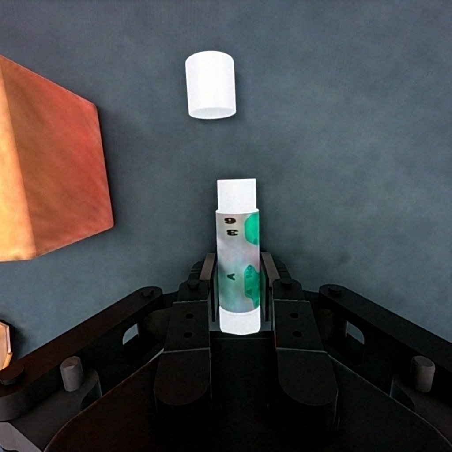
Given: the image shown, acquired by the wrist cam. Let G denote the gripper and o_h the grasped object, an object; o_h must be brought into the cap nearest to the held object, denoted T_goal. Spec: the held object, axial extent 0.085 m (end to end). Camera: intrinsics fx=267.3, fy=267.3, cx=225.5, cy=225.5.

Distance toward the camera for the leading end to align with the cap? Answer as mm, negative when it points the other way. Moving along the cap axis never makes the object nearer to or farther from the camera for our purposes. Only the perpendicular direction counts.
1.5

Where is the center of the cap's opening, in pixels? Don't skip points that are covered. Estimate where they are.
(212, 113)

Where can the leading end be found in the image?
(236, 179)

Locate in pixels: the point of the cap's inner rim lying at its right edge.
(232, 112)

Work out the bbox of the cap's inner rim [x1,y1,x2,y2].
[192, 108, 232, 118]

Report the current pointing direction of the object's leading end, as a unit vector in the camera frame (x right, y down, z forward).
[-0.03, -0.98, -0.17]

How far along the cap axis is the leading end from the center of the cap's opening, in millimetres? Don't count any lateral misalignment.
33.3 mm

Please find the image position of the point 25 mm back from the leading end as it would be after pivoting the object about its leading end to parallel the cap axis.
(238, 225)

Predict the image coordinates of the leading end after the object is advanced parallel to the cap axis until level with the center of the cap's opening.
(233, 113)
